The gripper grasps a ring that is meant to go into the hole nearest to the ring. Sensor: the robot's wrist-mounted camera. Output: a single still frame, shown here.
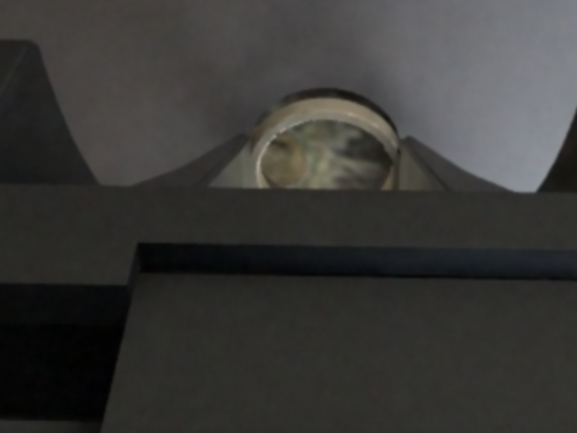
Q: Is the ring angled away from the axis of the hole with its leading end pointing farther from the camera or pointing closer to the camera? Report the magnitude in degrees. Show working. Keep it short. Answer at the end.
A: Leading end at (325, 160)
10 mm back along its center line: (324, 204)
If it were straight, that would be at (324, 204)
The difference has a component of 0.3 px closer to the camera
At about 4.21 px/mm, that's 0.3 / 4.21 = 0.1 mm
Its rear end leans asin(0.1 / 10) = 1° that way, so its leading end points farther from the camera
=> 1 degree farther
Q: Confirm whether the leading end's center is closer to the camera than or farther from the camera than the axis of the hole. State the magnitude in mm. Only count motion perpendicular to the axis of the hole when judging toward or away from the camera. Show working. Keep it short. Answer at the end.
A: Leading end at (325, 160), hole at (325, 149)
Gap along the axis ≈ 4.8 mm
Pushed straight in, it lands at (325, 141)
Its miss has a component of 8.0 px closer to the camera
Scale that way ≈ 3.94 px/mm
Offset = 8.0 / 3.94 = 2.0 mm
=> 2.0 mm closer
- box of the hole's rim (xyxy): [250, 88, 400, 207]
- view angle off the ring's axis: 45 degrees
